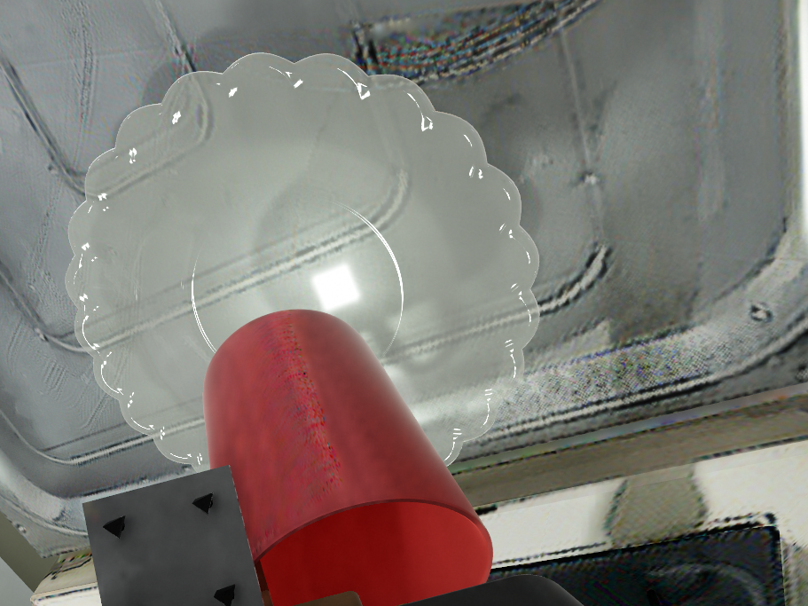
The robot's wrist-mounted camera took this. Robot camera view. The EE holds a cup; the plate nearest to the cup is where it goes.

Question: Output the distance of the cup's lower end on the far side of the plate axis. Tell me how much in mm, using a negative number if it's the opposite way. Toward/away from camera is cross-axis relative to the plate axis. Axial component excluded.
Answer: 7.0
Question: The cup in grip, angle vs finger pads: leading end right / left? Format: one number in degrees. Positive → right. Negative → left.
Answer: -1
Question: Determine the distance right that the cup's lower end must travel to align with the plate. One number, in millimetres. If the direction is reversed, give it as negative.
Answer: -10.0
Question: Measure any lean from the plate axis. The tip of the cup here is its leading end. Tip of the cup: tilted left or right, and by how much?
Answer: Left by 22°
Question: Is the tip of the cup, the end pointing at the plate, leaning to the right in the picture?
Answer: No
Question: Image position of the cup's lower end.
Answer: [288, 384]
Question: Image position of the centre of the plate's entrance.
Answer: [285, 328]
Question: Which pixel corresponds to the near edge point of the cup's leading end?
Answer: [315, 307]
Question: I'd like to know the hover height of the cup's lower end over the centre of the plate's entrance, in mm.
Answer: 34.3
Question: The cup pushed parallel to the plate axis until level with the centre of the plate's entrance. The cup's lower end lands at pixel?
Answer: [300, 348]
